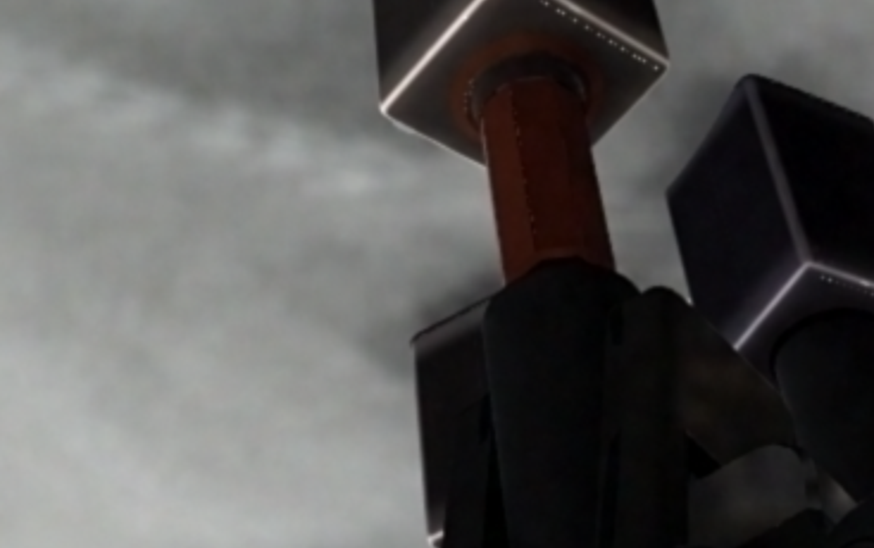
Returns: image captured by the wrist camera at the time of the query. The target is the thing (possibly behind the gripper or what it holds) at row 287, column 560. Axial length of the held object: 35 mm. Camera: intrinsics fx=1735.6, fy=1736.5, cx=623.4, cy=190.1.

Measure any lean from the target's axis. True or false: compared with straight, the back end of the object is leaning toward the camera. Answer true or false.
false
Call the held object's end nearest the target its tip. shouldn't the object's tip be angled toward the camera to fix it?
no
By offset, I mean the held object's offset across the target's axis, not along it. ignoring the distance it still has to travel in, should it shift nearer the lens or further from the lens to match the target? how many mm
further from the lens, 3 mm
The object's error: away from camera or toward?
Toward the camera.
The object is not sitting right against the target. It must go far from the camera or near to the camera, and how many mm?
Far from the camera, by 3 mm.
